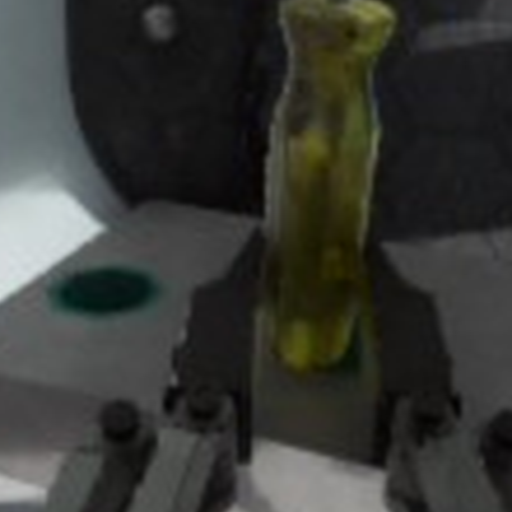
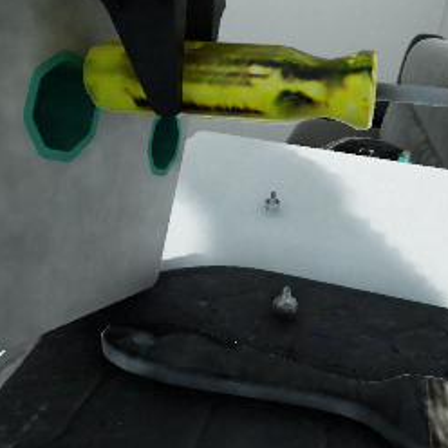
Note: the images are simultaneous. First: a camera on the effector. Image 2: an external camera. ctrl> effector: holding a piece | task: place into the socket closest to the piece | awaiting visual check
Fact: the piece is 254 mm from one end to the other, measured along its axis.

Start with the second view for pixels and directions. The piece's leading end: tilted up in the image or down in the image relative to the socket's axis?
down

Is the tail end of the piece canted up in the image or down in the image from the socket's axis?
up

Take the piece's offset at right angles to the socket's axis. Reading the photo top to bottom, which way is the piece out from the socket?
Toward the top

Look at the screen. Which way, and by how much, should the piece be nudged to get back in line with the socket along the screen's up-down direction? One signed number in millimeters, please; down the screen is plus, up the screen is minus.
+11.2 mm

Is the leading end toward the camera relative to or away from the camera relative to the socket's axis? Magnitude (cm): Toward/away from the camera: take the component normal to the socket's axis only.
away, 0.83 cm

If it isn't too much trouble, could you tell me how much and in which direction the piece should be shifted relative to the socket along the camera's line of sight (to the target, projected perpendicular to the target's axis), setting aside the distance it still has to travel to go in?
8.3 mm toward the camera

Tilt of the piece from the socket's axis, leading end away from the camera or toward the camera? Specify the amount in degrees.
away, 1°

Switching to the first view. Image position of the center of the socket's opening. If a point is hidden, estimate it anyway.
(340, 340)

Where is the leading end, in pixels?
(303, 349)

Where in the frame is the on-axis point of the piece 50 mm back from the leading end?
(319, 164)

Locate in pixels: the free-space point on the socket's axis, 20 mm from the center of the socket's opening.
(346, 271)

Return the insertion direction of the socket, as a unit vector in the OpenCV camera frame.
[-0.07, 0.93, 0.36]

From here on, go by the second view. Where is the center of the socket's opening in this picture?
(67, 107)

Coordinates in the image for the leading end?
(98, 74)

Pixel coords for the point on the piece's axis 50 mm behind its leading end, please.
(254, 86)

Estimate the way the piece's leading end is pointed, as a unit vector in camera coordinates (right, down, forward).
[-0.99, -0.09, 0.11]

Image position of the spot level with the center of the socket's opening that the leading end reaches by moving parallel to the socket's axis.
(89, 73)

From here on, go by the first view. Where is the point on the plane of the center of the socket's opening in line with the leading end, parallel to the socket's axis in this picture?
(302, 359)

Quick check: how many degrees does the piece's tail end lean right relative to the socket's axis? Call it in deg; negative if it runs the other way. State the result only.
1
